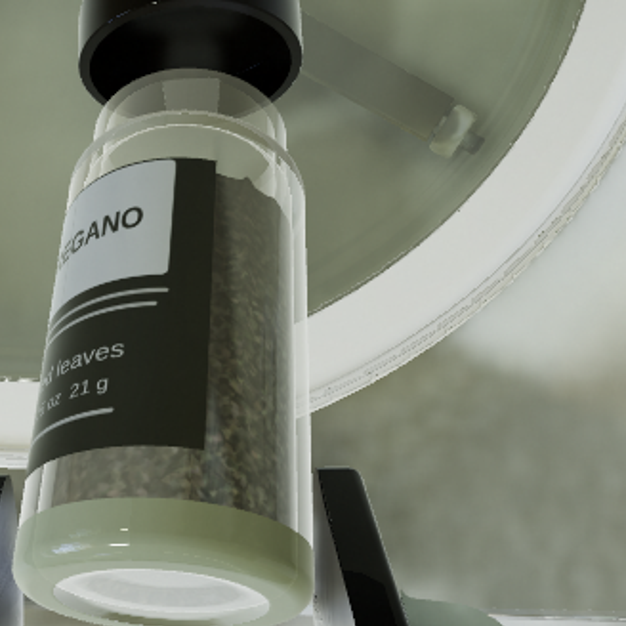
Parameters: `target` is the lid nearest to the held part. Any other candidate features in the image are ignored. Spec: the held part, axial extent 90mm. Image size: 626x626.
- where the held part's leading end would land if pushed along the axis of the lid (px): (187,70)
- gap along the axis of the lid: 16.5 mm
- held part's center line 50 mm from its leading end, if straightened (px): (195,395)
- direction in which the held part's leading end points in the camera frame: [0.08, -0.87, 0.48]
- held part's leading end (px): (189,145)

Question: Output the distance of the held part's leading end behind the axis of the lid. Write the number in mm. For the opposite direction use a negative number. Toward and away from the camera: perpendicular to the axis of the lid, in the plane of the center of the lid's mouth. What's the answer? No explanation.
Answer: -0.5

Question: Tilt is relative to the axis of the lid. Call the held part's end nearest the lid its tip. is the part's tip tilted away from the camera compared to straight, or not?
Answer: yes

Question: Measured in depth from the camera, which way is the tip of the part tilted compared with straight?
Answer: Away from the camera

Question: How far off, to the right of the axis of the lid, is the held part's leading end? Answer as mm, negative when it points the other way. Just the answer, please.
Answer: -0.4

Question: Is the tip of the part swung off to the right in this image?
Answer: Yes.

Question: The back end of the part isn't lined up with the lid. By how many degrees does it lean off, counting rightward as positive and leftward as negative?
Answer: -4°
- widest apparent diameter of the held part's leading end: 191 px
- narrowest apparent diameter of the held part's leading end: 140 px
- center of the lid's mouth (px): (189,71)
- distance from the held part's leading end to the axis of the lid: 0.6 mm
